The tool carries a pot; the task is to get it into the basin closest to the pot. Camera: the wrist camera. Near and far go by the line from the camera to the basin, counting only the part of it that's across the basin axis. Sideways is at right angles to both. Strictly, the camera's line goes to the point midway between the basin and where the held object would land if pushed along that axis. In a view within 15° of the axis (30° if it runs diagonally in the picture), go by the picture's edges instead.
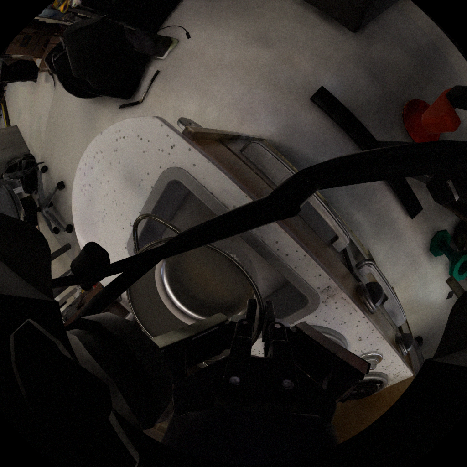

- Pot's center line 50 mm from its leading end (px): (191, 304)
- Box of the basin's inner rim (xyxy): [130, 174, 313, 342]
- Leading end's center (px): (207, 281)

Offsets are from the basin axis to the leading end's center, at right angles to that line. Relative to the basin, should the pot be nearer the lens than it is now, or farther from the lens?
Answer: Farther
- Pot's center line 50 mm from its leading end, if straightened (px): (186, 312)
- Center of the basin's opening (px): (208, 278)
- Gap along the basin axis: 30.3 mm
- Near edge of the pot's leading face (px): (231, 245)
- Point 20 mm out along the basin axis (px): (202, 287)
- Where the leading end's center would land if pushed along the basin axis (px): (217, 266)

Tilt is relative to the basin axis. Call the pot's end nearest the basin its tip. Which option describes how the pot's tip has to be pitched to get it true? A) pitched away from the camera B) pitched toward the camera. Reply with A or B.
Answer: B
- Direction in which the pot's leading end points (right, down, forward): [0.18, -0.20, 0.96]
